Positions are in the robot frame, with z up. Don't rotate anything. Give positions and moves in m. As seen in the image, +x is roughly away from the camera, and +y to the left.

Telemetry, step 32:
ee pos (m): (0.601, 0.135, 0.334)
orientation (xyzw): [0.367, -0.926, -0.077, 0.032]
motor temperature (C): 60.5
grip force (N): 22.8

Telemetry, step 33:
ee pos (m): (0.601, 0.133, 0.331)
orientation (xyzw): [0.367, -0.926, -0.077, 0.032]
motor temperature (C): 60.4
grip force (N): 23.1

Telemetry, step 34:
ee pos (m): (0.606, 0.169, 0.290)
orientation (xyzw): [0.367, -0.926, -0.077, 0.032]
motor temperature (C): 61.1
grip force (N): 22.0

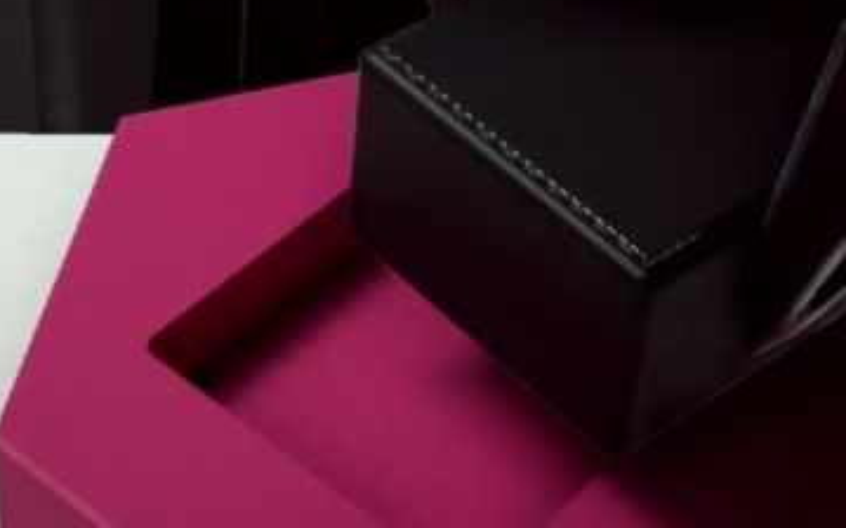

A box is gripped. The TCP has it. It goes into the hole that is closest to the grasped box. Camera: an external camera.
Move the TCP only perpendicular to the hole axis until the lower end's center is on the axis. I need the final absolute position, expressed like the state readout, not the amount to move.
(0.598, 0.189, 0.290)
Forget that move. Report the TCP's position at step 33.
(0.601, 0.133, 0.331)
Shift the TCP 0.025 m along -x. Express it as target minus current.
(-0.025, 0.000, 0.000)
